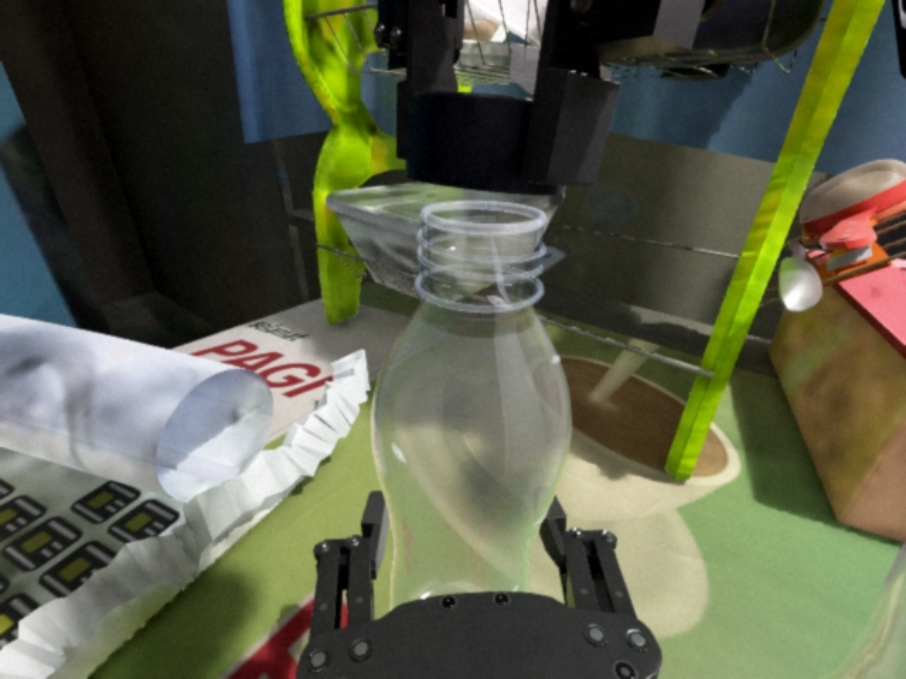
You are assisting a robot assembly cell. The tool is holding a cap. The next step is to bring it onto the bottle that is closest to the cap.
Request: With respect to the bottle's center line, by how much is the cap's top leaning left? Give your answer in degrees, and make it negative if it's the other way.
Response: -4

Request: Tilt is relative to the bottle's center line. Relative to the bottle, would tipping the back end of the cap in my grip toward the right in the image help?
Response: No

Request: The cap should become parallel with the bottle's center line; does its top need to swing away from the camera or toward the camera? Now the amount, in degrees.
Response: Toward, 3 degrees
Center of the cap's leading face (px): (484, 184)
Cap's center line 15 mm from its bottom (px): (492, 117)
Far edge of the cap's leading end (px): (484, 178)
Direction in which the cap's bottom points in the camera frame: [-0.09, 0.90, 0.42]
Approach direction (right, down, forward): [-0.02, 0.89, 0.46]
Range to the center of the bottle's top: 11.4 cm
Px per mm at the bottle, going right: 3.8
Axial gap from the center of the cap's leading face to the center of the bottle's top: 7 mm
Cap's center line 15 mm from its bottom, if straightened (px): (488, 117)
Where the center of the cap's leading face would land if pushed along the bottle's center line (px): (482, 210)
